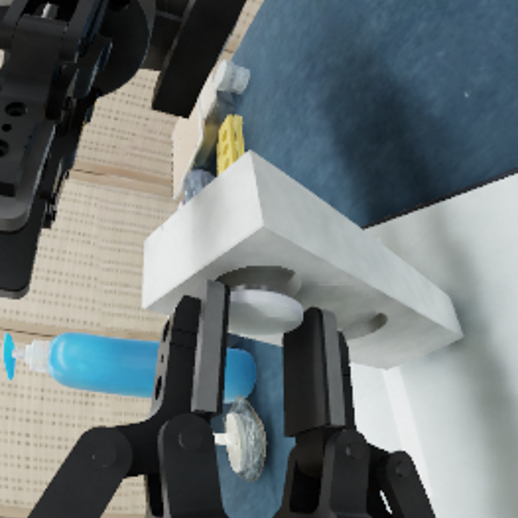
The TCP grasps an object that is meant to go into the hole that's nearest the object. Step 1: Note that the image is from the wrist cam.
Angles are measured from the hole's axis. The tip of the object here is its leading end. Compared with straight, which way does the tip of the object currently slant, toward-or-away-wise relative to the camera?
Toward the camera
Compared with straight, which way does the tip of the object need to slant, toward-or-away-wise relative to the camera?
Away from the camera
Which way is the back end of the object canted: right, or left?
It's canted left.
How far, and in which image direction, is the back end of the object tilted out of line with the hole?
10.5° to the left
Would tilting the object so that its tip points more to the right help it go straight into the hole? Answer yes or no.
no
